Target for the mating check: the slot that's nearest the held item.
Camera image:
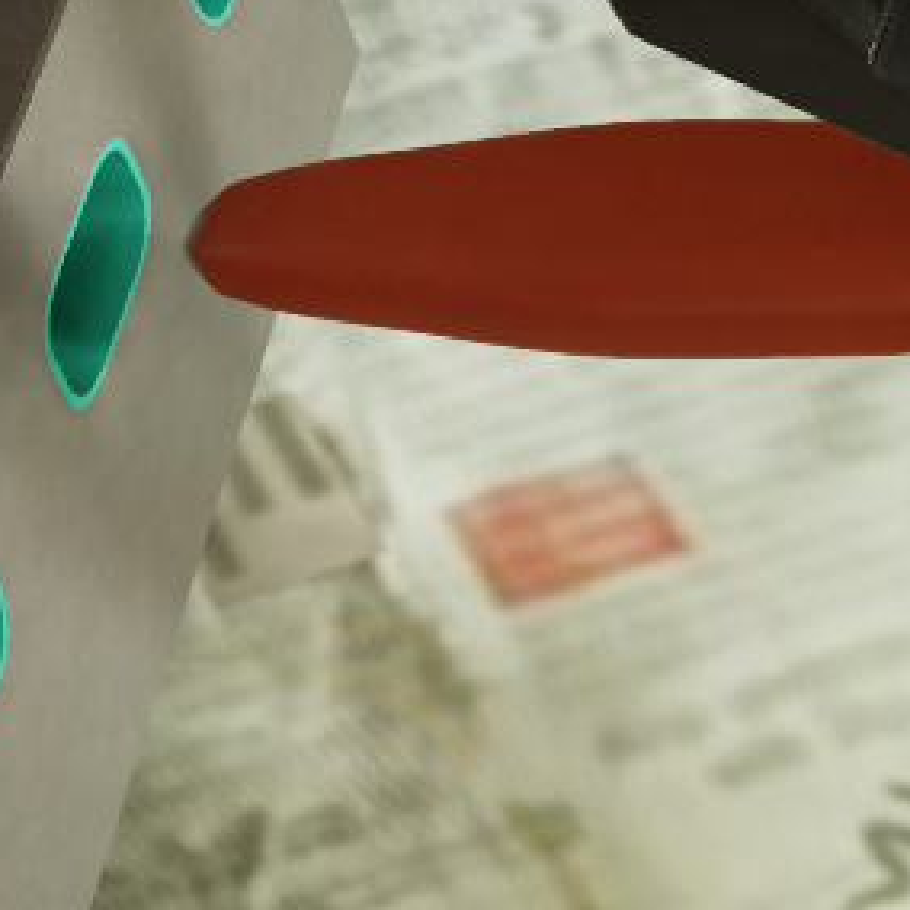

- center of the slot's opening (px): (98, 272)
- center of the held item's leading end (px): (194, 238)
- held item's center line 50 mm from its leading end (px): (749, 237)
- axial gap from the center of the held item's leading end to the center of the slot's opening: 8 mm
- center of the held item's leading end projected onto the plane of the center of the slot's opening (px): (109, 242)
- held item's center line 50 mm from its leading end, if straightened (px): (752, 213)

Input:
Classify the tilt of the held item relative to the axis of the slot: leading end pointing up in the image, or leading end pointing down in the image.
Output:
up

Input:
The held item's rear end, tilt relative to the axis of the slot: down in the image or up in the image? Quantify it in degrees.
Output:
down, 2°

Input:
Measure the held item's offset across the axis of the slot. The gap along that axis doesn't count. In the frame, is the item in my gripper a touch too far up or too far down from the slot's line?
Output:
up

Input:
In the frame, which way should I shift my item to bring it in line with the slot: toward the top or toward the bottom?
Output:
bottom

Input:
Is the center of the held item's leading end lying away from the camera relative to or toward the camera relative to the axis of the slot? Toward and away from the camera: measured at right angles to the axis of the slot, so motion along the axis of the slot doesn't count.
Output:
away

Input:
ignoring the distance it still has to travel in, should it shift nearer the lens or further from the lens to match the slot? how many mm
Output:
nearer the lens, 3 mm

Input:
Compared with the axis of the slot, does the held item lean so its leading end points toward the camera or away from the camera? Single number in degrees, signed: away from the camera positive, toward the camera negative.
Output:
1
